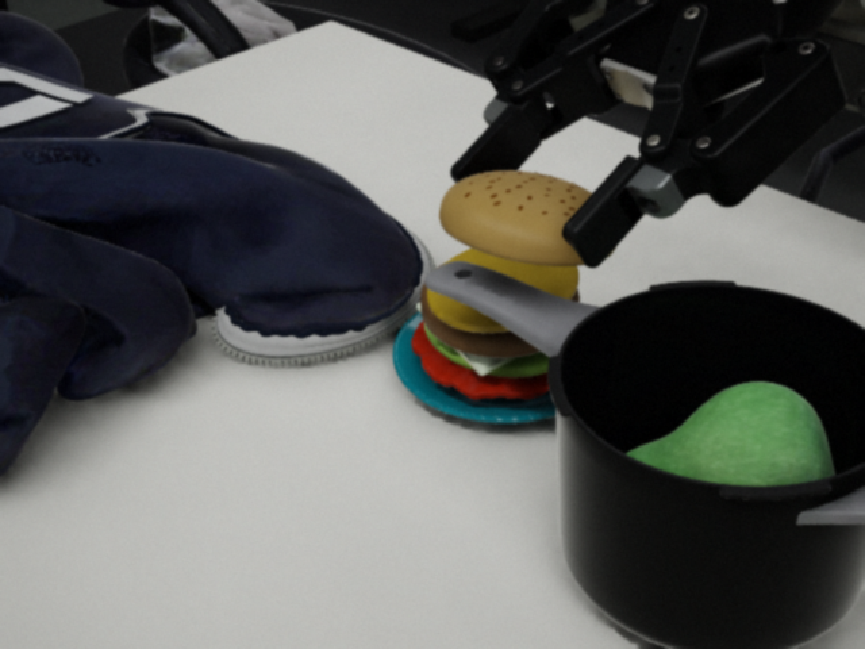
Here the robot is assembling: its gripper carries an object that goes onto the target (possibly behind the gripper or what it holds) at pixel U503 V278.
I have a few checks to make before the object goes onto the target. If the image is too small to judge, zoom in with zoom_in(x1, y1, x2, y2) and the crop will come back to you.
zoom_in(330, 130, 750, 550)
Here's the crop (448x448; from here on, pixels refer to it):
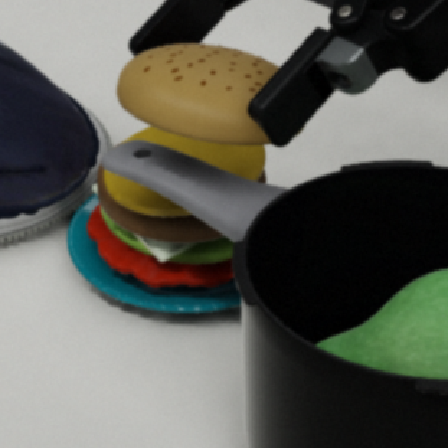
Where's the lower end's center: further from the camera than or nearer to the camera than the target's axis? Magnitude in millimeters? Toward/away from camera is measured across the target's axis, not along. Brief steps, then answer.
Lower end at (209, 111), target at (185, 158)
Gap along the axis ≈ 47.8 mm
Pushed straight on, it lands at (207, 220)
Its miss has a component of 61.7 px nearer to the camera
Scale that way ≈ 1.45 px/mm
Offset = 61.7 / 1.45 = 42.6 mm
Answer: nearer, 42.6 mm
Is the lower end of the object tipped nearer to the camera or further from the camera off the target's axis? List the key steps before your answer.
If it were straight, the object would be seen about 59° from end-on
It's seen about 71° from end-on
Its upper end leans 71 - 59 = 12° further from the camera, so its lower end points nearer to the camera
Answer: nearer
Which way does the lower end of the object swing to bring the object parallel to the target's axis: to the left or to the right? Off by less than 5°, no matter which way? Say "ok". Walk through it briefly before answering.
Lower end at (209, 111)
20 mm back along its center line: (219, 57)
If it were straight, that would be at (210, 61)
The difference has a component of 8.9 px to the right
At about 2.9 px/mm, that's 8.9 / 2.9 = 3.1 mm
Its upper end leans asin(3.1 / 20) = 9° that way, so its lower end points to the left
Answer: right
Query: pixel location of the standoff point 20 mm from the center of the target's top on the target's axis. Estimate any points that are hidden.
(185, 116)
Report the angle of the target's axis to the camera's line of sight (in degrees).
57°
